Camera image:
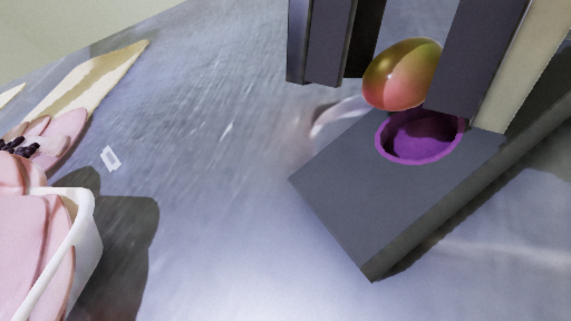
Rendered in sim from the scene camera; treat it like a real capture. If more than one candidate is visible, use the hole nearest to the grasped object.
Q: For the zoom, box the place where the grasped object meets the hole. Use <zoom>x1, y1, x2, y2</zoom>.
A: <zoom>310, 0, 520, 210</zoom>
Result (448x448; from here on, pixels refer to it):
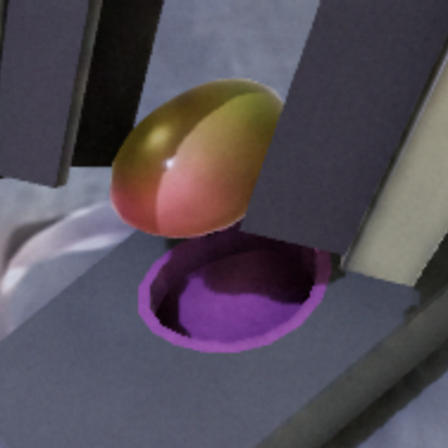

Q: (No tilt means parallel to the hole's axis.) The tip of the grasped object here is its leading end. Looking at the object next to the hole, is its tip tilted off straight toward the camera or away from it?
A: Its tip is tilted off away from the camera.

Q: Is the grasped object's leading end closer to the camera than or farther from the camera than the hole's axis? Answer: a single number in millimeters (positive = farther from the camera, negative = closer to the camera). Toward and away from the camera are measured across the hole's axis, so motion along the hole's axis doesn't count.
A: 0.6

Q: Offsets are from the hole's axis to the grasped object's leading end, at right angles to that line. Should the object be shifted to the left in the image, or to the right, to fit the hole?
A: It should be shifted to the right.

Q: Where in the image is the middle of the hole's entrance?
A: [230, 277]

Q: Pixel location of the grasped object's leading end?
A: [200, 177]

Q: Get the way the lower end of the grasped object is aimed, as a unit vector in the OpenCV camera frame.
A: [0.44, 0.50, 0.74]

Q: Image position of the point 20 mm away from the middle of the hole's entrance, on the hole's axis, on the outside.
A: [221, 162]

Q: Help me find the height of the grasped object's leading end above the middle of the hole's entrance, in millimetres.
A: 18.0 mm

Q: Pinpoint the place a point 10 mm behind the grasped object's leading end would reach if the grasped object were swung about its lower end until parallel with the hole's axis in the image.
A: [192, 102]

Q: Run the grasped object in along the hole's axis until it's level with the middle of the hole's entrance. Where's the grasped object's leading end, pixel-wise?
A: [212, 276]
